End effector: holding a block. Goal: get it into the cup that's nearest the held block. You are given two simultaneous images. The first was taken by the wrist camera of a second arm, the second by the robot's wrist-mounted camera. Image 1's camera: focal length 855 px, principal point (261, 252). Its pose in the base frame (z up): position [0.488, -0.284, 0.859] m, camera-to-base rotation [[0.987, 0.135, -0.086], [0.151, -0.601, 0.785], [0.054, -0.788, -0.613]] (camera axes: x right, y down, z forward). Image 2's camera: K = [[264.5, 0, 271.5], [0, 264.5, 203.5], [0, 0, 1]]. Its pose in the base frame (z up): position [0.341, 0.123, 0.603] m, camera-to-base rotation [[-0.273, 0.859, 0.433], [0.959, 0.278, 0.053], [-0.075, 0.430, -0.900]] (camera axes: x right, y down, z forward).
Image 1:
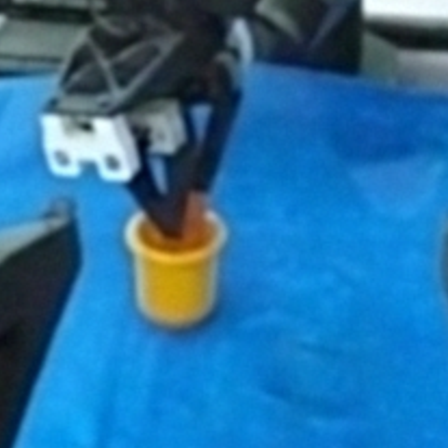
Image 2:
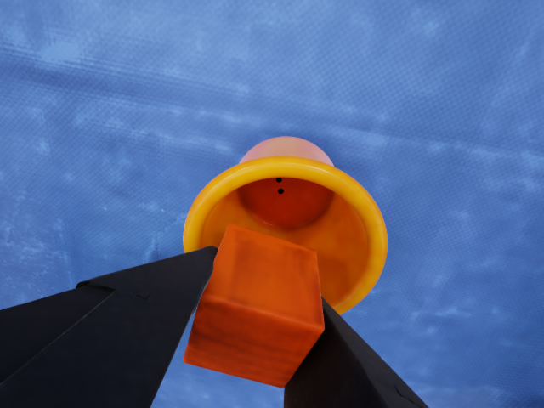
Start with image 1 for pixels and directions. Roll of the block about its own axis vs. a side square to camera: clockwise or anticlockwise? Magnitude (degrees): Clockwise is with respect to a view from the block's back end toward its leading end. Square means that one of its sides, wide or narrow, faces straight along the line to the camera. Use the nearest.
clockwise, 13 degrees
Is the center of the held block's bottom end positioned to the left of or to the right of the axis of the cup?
right
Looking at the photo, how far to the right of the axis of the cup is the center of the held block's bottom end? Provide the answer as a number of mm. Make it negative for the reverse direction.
2.9
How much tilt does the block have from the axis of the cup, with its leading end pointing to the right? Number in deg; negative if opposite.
-4
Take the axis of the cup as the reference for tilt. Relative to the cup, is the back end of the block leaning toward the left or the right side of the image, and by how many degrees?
Toward the right side, 4 degrees
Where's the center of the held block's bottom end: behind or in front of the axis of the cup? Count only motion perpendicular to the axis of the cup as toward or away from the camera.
in front
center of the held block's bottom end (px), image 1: (181, 235)
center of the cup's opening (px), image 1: (176, 230)
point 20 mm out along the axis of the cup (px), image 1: (176, 204)
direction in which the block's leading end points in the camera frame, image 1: [-0.12, 0.79, 0.60]
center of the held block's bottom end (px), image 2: (260, 266)
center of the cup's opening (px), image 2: (284, 258)
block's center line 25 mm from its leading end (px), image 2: (247, 348)
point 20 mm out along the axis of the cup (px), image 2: (280, 312)
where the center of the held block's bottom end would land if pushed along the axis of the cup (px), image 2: (261, 264)
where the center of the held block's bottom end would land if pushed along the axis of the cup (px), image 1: (181, 236)
